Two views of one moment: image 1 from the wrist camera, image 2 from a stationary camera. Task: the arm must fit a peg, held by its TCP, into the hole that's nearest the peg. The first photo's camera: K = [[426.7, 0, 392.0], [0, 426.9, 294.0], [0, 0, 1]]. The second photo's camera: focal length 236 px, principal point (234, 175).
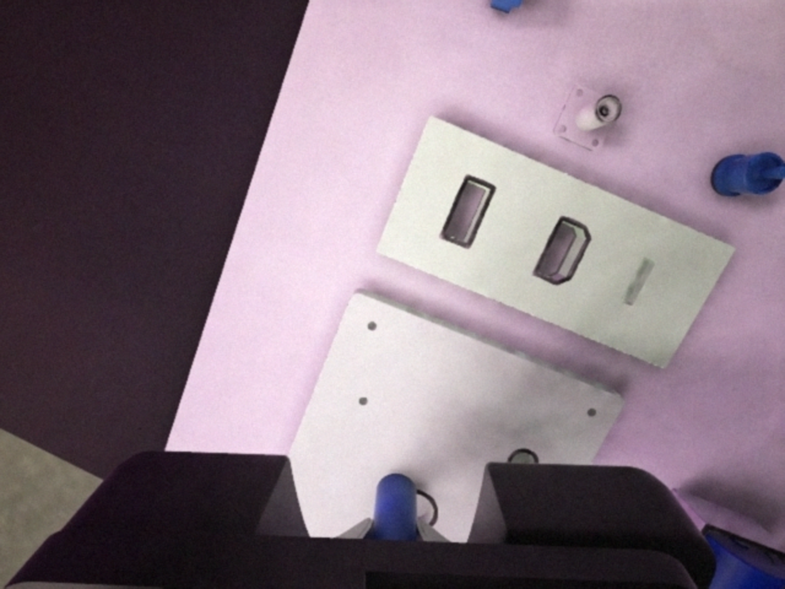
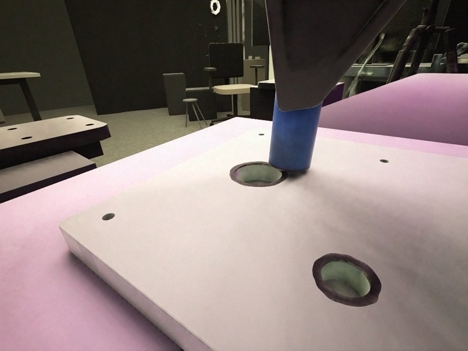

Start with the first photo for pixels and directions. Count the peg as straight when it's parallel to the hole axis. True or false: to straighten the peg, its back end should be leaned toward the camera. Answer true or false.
false
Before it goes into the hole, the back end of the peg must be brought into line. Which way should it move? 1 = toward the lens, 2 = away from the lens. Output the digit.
2
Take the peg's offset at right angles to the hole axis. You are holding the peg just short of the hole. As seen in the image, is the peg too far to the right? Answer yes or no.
No
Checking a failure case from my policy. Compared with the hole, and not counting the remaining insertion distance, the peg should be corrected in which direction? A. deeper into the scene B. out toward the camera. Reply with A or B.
A
